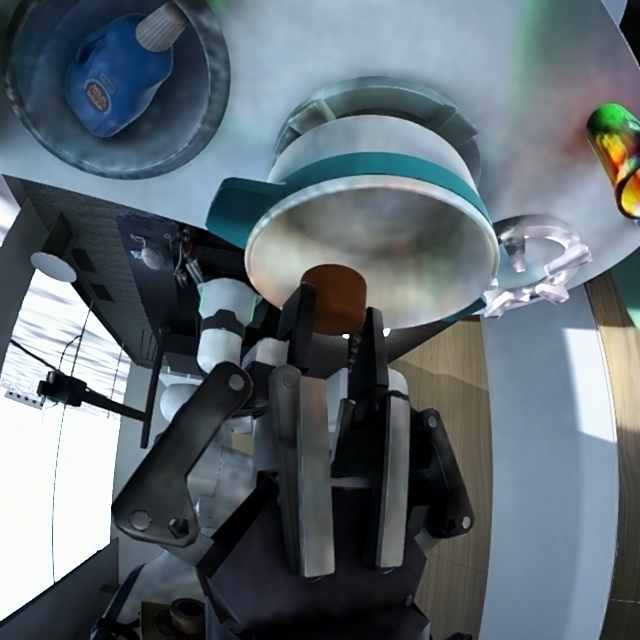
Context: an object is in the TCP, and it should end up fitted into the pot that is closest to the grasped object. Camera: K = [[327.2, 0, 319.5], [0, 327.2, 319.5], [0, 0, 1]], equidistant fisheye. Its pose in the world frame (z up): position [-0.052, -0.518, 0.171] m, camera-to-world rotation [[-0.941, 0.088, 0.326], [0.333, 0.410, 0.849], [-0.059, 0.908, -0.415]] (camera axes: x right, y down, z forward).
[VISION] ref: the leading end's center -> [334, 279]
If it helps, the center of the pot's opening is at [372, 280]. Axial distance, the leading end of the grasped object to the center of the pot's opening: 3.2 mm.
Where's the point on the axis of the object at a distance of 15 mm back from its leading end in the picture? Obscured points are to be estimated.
[331, 307]
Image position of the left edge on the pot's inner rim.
[253, 280]
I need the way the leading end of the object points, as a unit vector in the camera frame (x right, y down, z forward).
[0.11, -0.90, 0.41]
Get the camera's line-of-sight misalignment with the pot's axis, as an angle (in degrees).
58
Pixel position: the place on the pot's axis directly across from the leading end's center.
[372, 286]
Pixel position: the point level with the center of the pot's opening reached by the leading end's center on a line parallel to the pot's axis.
[334, 273]
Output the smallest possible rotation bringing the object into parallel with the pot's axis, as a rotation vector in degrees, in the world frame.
[-1, -3, 0]
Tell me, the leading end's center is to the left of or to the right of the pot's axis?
Left
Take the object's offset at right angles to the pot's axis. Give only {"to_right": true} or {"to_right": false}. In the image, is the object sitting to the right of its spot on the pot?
{"to_right": false}
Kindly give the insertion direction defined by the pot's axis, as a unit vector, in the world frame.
[0.00, 0.00, -1.00]
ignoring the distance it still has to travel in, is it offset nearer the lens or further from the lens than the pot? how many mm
nearer the lens, 6.0 mm
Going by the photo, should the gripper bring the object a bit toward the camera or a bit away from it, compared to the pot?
A bit away from the camera, 6.0 mm.
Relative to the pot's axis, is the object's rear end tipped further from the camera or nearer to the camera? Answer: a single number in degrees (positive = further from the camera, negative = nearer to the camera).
0
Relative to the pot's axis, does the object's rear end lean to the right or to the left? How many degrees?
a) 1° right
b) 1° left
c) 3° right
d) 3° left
d
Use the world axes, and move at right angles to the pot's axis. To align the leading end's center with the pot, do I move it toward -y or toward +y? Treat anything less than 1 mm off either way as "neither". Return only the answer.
+y
